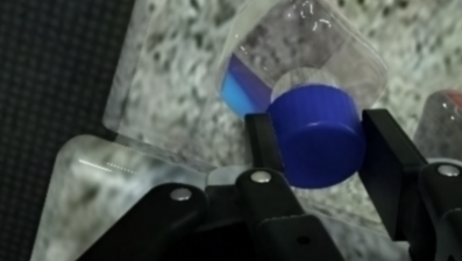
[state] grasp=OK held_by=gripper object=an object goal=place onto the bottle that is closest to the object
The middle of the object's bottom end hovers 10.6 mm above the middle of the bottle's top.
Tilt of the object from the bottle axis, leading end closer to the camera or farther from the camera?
Closer

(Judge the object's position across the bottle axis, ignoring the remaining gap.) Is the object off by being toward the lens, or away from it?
Toward the lens, 2.7 mm.

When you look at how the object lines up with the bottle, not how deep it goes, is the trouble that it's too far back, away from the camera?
No

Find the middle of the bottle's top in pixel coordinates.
(309,118)

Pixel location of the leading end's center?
(309,121)

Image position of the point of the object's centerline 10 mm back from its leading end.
(314,143)

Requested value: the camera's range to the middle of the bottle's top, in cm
19.4 cm

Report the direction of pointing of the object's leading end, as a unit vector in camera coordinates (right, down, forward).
[-0.03, -0.70, 0.72]

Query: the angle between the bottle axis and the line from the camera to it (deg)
19

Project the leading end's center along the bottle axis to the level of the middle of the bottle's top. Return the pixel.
(307,111)

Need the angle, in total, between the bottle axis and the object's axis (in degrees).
25
